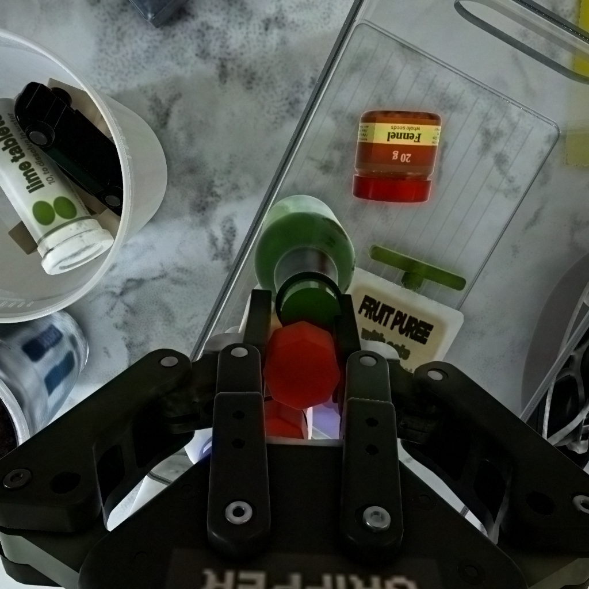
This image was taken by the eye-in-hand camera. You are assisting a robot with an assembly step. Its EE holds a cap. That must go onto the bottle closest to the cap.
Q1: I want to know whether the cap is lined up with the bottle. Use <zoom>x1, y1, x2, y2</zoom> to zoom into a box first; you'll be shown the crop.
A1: <zoom>220, 240, 400, 420</zoom>
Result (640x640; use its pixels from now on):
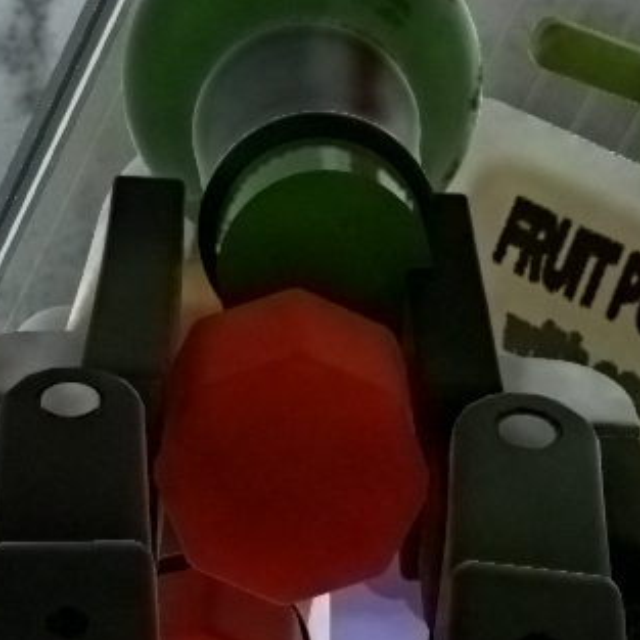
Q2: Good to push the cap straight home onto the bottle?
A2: No. Tilt the cap's rear end 3 deg nearer to the camera, pivoting on its leading end. Move the cap 4 mm to the right and 11 mm nearer to the camera. Then guide it straight on.
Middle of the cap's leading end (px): x=287, y=413
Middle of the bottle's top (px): x=324, y=274
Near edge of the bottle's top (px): x=316, y=169
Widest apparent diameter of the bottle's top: 217 px
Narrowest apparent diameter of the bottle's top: 205 px
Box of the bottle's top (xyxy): [216, 169, 432, 375]
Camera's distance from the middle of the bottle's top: 18.1 cm
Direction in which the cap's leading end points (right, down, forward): [-0.01, -0.30, 0.95]
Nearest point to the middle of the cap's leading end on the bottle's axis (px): x=326, y=291
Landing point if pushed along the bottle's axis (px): x=286, y=393
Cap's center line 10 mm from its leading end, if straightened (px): x=289, y=456
